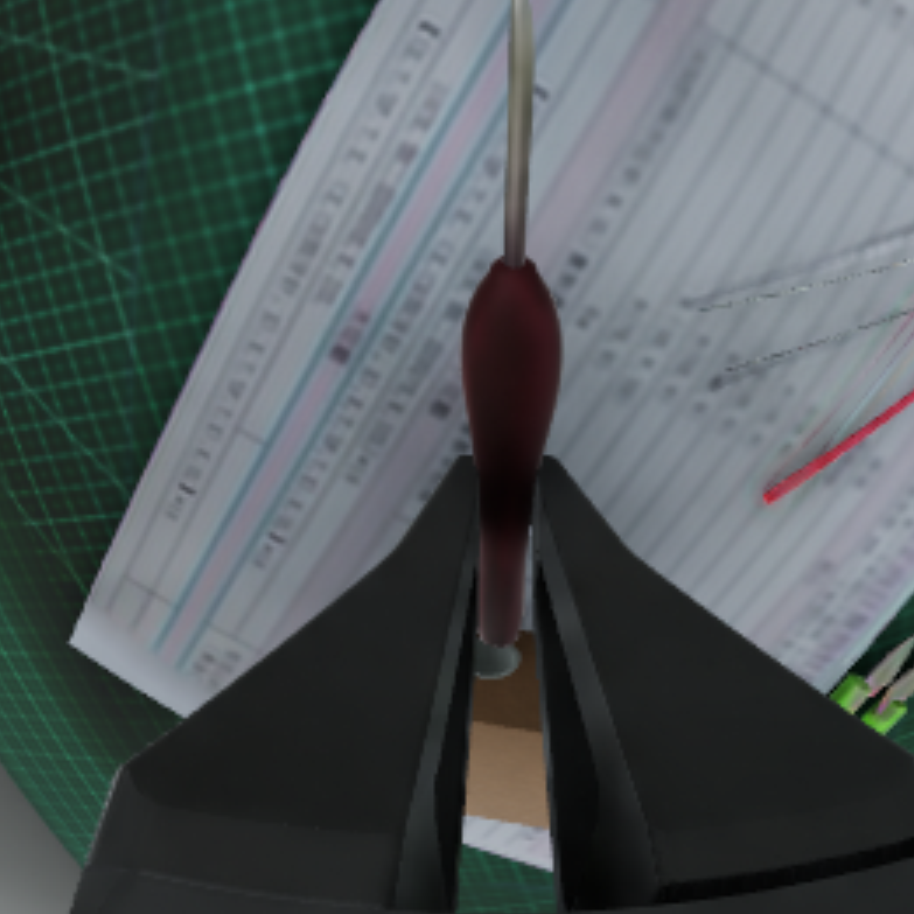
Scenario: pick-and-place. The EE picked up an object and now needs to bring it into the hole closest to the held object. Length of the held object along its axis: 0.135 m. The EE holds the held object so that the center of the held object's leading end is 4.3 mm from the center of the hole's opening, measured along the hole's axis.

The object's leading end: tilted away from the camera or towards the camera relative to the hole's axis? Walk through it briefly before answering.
If it were straight, the object would be seen about 34° from end-on
It's seen about 22° from end-on
Its rear end leans 34 - 22 = 12° towards the camera, so its leading end points away from the camera
=> away
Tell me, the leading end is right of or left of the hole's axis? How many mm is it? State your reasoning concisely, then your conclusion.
Leading end at (498, 638), hole at (488, 657)
Gap along the axis ≈ 4.3 mm
Pushed straight in, it lands at (498, 649)
Its miss has a component of 9.5 px right
Scale that way ≈ 4.96 px/mm
Offset = 9.5 / 4.96 = 1.9 mm
=> right, 1.9 mm
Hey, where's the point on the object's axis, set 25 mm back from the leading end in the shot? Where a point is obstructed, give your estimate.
(501, 585)
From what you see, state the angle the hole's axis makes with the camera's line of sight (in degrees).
33 deg
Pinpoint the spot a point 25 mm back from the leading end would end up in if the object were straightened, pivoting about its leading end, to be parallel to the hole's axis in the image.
(500, 561)
